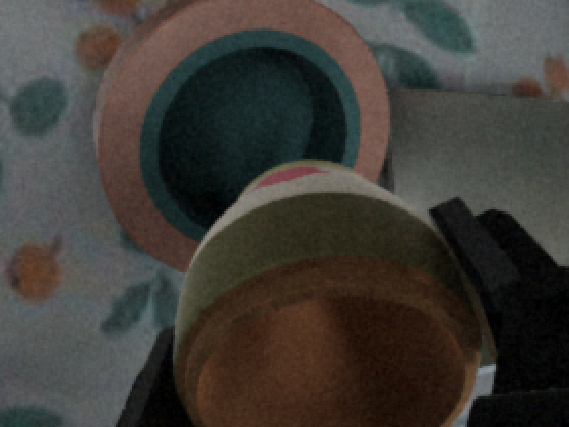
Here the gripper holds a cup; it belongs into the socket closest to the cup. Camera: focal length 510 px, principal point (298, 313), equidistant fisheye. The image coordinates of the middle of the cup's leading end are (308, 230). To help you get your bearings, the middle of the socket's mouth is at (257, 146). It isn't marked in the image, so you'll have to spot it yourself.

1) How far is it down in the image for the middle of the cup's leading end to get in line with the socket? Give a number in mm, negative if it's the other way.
-14.1

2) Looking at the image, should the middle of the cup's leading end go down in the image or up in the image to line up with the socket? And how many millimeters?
14.1 mm up

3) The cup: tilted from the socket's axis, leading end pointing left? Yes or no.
no

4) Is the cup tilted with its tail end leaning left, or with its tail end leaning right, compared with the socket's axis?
left

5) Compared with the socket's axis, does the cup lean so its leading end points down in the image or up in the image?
up

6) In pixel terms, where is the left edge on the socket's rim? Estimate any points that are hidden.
(158, 163)

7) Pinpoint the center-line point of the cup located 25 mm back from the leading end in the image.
(317, 291)

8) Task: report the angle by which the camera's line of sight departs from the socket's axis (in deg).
26

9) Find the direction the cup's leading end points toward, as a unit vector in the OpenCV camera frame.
[-0.07, -0.65, 0.75]

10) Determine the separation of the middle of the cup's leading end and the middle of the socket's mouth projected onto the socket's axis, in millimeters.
29.7

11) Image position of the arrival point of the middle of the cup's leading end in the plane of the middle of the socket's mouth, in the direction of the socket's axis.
(267, 188)
